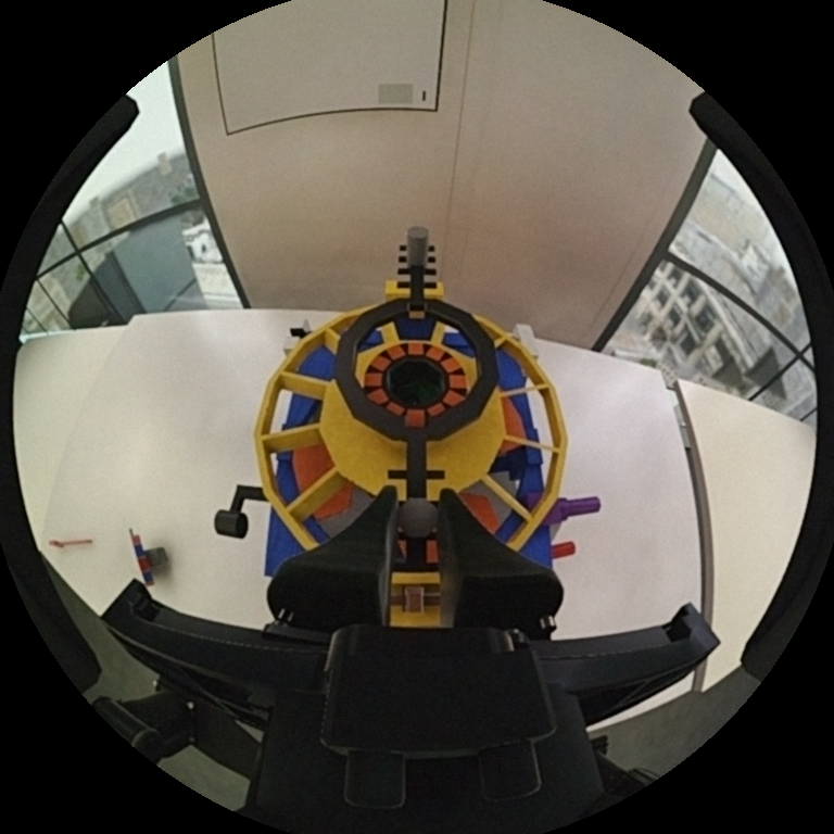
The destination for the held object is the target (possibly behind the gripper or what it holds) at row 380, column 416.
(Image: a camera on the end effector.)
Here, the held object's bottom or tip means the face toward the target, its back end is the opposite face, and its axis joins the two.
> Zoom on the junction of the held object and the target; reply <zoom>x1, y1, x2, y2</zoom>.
<zoom>150, 150, 660, 660</zoom>
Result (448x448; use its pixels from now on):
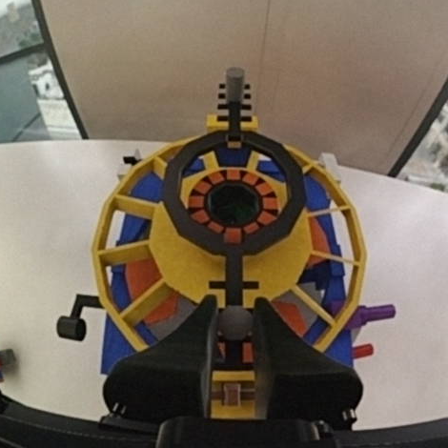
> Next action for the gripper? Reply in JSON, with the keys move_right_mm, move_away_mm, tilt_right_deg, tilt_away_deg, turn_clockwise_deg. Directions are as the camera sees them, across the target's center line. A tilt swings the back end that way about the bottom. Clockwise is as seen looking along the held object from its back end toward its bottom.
{"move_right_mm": 0.4, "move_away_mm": 0.7, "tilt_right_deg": 1, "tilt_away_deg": 7, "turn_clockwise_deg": 0}
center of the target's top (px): [233, 202]
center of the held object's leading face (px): [234, 188]
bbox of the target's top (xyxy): [187, 168, 279, 243]
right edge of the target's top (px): [279, 205]
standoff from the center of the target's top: 15.0 mm
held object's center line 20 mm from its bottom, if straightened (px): [235, 166]
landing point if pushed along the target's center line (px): [233, 202]
